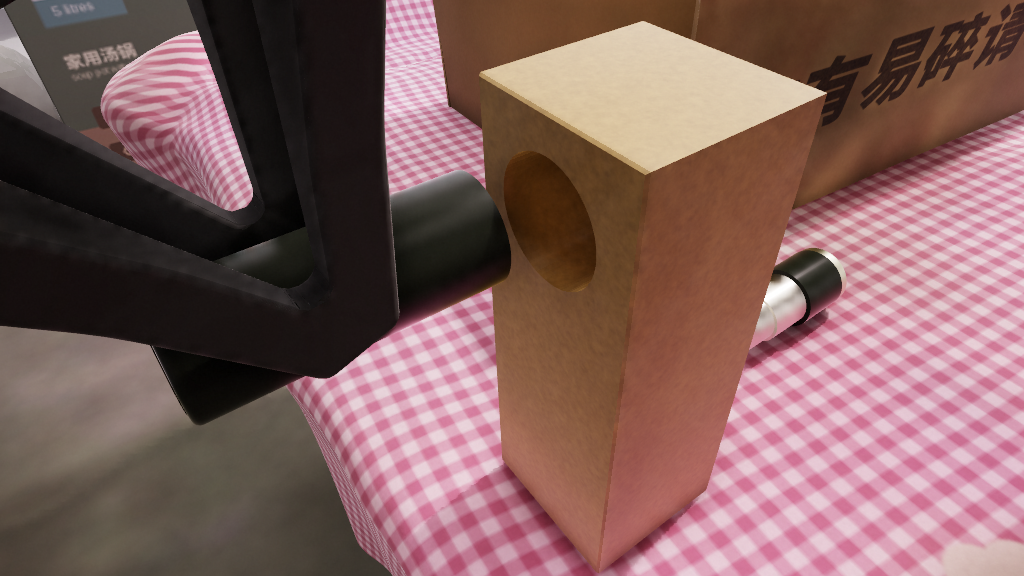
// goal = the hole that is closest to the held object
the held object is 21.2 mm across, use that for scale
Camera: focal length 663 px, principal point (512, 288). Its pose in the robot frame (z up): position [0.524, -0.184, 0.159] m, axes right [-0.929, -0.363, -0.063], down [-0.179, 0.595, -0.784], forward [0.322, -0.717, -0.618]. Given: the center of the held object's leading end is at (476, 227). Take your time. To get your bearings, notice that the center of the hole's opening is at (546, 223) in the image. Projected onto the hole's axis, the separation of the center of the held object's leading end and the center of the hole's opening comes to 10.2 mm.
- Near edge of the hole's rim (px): (585, 207)
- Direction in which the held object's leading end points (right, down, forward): [0.81, -0.39, 0.43]
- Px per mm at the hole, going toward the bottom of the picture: 5.7
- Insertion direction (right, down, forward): [0.81, -0.40, 0.42]
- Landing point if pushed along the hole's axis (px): (523, 207)
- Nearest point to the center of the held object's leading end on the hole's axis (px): (498, 245)
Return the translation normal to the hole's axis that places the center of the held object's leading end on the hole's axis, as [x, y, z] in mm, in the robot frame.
[-5.9, 3.9, 0.0]
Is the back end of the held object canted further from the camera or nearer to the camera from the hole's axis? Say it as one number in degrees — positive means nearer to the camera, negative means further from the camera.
0
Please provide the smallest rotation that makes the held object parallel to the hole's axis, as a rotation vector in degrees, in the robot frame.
[0, 0, 0]
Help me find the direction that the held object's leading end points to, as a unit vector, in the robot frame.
[-0.54, -0.84, -0.01]
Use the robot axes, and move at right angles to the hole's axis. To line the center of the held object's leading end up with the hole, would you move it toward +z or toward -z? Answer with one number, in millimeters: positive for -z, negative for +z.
0.0
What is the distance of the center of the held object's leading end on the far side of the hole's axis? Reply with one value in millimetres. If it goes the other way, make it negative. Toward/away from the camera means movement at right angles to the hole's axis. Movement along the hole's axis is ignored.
5.6
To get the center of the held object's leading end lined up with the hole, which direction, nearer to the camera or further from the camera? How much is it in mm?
Nearer, 5.6 mm
